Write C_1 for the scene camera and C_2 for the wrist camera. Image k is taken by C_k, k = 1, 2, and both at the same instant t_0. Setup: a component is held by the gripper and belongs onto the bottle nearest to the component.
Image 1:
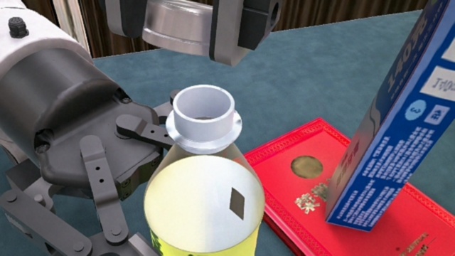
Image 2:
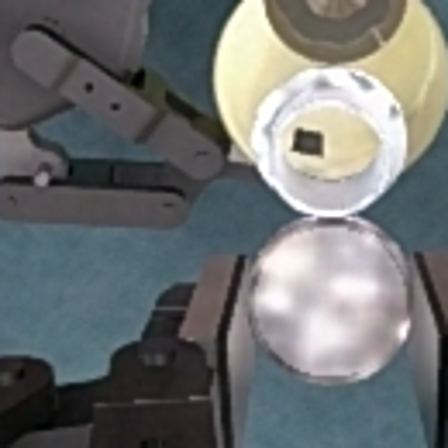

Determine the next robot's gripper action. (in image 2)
Tilt the component's tail end 22° further from the camera, pivoting on its leading end. Move the component 12.7 mm nearer to the camera. Then slide it straight on.
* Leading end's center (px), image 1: (186, 44)
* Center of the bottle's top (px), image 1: (203, 101)
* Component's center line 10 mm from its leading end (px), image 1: (191, 12)
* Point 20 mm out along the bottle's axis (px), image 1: (203, 58)
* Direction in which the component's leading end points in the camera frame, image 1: [-0.19, 0.91, 0.37]
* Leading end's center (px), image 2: (330, 294)
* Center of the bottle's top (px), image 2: (329, 160)
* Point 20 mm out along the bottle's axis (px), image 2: (329, 198)
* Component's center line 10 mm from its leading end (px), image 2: (330, 300)
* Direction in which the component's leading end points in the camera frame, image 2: [0.02, 0.02, 1.00]
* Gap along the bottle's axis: 32.2 mm
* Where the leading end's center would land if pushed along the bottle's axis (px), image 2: (330, 219)
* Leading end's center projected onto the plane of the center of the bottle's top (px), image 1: (189, 120)
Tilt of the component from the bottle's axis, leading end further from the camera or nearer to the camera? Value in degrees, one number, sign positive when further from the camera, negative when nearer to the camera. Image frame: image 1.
-19
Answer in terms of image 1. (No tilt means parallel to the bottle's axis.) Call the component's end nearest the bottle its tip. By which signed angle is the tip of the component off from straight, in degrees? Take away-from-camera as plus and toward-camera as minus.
-19°
